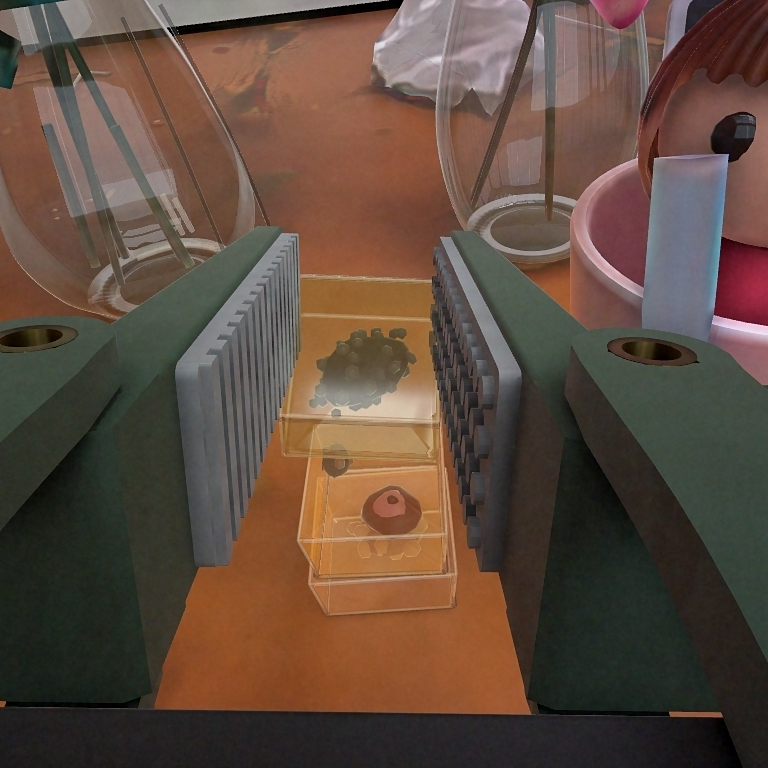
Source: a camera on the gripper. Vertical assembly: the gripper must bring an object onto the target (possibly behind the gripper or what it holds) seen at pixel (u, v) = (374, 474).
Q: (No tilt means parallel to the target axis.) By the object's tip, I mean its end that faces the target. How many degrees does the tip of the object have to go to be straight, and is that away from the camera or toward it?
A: 21.2°, toward the camera

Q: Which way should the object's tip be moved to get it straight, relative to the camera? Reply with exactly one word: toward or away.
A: toward

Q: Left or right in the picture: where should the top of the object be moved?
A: Left

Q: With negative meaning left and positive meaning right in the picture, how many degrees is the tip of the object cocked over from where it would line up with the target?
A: -3.8°

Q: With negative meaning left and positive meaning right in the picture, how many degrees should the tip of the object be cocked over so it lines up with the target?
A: 3.8°

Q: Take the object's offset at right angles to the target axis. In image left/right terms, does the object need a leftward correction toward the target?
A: Yes

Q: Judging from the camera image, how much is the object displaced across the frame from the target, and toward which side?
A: 1.2 mm toward the right

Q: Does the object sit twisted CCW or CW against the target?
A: It sits twisted 1.8° CW.

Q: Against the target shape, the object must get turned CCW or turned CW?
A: CCW

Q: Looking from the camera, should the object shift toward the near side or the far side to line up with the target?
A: Near side

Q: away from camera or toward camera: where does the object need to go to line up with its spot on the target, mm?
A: toward camera, 6.7 mm

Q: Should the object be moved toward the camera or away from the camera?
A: toward the camera
